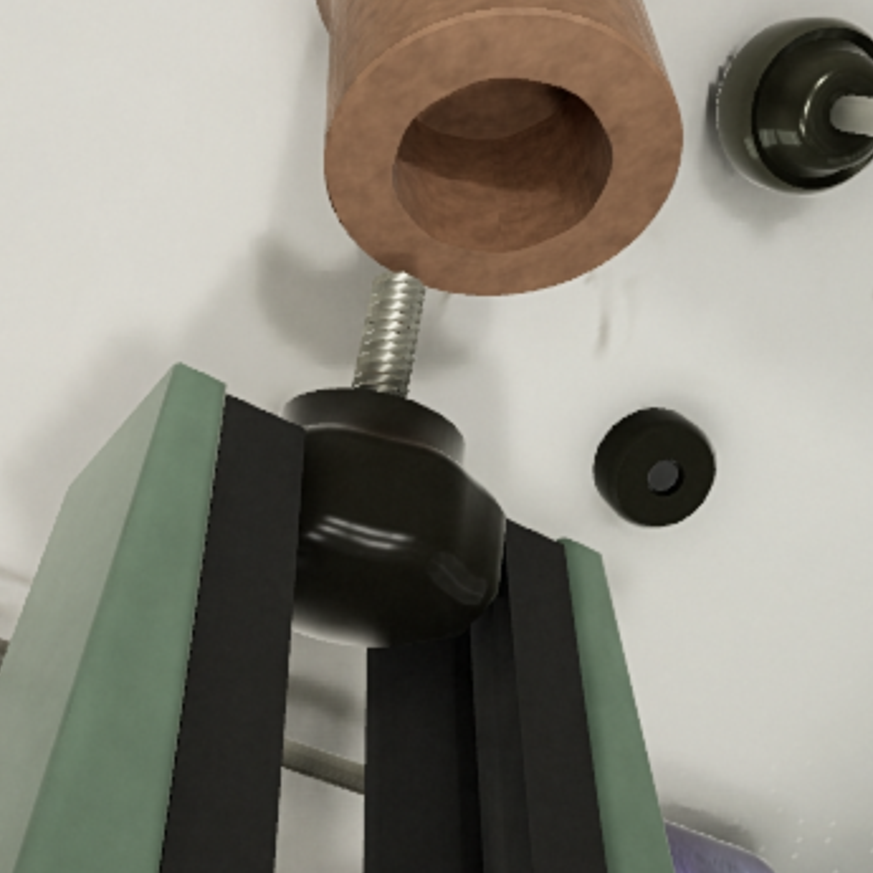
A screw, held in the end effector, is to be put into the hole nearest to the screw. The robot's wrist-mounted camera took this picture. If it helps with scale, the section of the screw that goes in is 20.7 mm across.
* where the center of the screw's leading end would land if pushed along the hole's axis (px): (396, 210)
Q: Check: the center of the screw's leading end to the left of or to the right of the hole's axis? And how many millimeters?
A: left, 11.7 mm
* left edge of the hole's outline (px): (392, 181)
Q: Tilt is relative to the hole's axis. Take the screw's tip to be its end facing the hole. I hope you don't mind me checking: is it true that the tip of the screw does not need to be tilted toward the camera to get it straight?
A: Yes
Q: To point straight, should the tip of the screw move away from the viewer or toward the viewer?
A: away
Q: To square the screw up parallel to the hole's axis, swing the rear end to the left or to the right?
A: right
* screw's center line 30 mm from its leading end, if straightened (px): (405, 534)
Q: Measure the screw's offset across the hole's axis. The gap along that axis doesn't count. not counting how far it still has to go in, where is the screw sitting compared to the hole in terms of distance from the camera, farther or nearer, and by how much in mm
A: farther, 4.1 mm
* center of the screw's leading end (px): (398, 288)
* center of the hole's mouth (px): (501, 171)
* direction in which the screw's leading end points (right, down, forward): [0.17, -0.83, 0.53]
